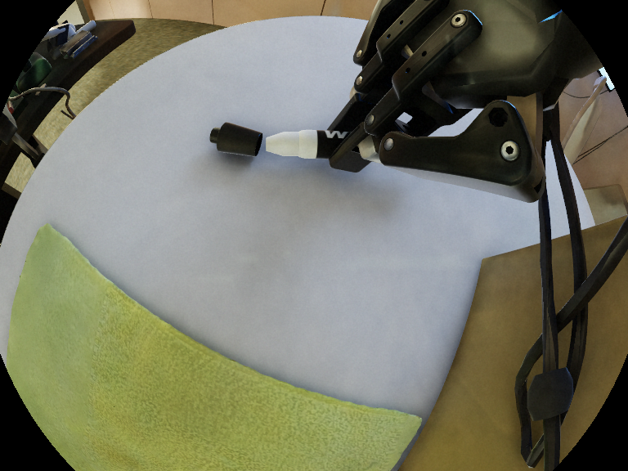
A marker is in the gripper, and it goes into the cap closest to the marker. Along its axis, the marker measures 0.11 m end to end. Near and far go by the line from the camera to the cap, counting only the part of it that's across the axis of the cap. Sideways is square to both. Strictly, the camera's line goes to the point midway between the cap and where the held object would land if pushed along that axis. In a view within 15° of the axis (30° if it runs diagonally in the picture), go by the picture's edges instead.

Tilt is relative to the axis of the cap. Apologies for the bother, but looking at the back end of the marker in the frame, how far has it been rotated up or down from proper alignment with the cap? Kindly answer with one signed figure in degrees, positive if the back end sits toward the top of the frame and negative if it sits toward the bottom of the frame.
+15.4°
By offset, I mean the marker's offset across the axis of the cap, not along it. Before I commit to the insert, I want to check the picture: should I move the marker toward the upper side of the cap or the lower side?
Move it toward the lower side in the picture.
